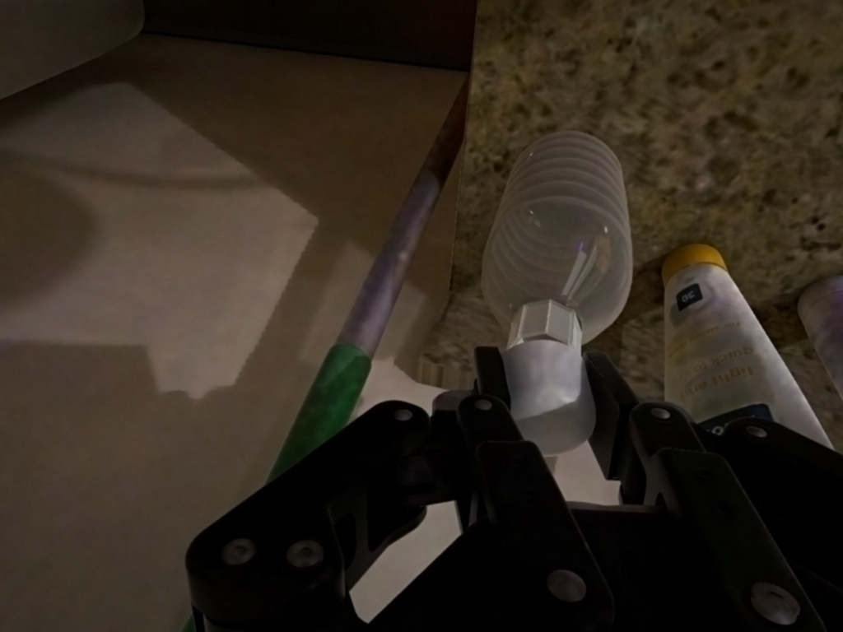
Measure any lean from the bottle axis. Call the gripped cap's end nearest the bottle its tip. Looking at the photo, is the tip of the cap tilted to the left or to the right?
To the left.
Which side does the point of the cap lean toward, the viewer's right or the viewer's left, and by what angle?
The viewer's left, 12°
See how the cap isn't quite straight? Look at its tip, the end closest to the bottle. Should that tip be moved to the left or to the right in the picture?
Right
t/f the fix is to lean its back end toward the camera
true
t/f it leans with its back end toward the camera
false
